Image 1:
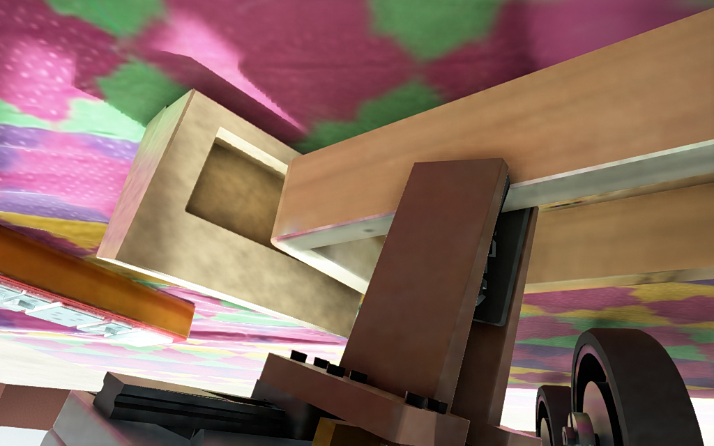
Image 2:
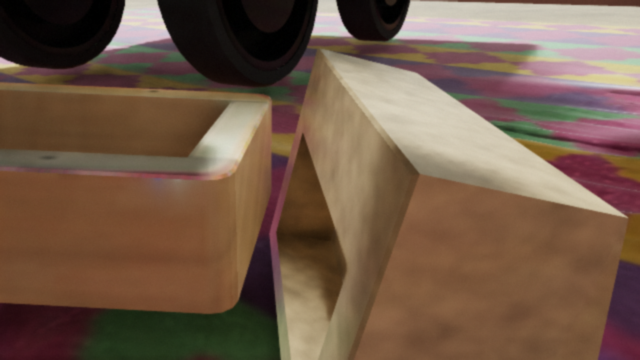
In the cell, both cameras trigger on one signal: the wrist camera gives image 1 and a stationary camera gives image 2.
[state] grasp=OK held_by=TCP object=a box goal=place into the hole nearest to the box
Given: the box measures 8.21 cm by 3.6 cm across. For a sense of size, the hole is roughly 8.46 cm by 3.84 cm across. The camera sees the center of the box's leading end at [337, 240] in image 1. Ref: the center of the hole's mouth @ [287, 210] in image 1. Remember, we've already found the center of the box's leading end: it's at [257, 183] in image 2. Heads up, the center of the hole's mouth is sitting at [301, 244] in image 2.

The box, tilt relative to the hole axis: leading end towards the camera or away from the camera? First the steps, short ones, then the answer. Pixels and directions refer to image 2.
If it were straight, the box would be seen about 84° from end-on
It's seen about 98° from end-on
Its rear end leans 98 - 84 = 14° away from the camera, so its leading end points towards the camera
So: towards
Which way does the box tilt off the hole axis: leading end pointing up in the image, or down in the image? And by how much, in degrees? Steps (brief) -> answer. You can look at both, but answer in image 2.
Leading end at [257, 183]
50 mm back along its center line: [94, 175]
If it were straight, that would be at [83, 149]
The difference has a component of 22.3 px down in the image
At about 3.41 px/mm, that's 22.3 / 3.41 = 6.5 mm
Its rear end leans asin(6.5 / 50) = 7° that way, so its leading end points up in the image
So: up, 7°
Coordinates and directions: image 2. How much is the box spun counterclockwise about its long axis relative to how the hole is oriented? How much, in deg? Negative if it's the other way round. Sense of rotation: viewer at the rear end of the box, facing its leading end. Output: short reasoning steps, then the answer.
Across its leading end, its midline runs from [257, 126] to [257, 235]
Matched to the hole, that would run from [257, 125] to [257, 236]
So it's rolled about 1° clockwise
So: -1
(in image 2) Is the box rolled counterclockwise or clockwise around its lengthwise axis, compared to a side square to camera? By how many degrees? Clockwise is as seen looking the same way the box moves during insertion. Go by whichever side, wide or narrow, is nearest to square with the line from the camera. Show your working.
Across its leading end, its midline runs from [257, 126] to [257, 235]
Square to the camera, that would run from [260, 124] to [254, 242]
So it's rolled about 23° clockwise
So: clockwise, 23°
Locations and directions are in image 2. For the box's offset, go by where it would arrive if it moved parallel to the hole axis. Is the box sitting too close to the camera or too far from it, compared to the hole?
Too far
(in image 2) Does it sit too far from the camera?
Yes.
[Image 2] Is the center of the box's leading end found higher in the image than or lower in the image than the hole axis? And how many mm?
higher, 14.9 mm
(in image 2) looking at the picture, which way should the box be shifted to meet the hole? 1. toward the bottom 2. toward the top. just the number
1
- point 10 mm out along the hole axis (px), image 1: [299, 209]
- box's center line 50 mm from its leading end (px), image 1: [435, 222]
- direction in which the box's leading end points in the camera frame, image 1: [-0.79, 0.17, 0.59]
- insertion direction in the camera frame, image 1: [-0.63, 0.03, 0.77]
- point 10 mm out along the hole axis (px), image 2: [265, 238]
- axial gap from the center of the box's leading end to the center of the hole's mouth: 12.8 mm
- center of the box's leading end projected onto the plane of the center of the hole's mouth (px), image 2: [298, 191]
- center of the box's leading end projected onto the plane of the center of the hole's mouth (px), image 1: [321, 241]
